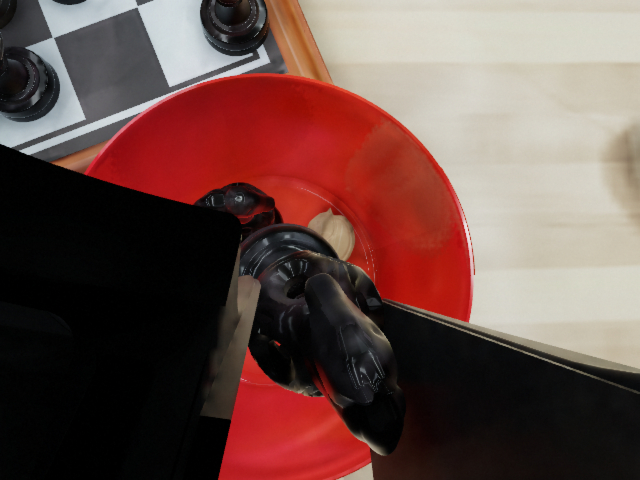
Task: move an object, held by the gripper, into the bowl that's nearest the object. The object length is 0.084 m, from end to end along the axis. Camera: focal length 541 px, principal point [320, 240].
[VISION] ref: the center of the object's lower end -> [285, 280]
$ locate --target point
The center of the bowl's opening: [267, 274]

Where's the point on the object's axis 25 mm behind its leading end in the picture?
[297, 298]
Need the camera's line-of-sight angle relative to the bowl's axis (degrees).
2.2
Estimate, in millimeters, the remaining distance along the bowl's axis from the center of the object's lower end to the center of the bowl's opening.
Hard to tell from nearly end-on: about 19 to 38 mm. A look from the side would settle it.
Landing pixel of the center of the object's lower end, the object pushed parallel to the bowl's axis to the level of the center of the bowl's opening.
[285, 281]
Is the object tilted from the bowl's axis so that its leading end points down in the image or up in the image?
up
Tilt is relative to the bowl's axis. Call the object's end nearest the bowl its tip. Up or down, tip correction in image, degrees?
Down 9.5°
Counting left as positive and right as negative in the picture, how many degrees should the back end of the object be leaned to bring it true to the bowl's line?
6.5°
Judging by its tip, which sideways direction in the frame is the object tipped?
Left
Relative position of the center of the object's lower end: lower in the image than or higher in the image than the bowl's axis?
lower
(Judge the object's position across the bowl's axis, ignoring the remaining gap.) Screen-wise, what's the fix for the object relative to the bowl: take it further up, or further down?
Take it further up on the screen.
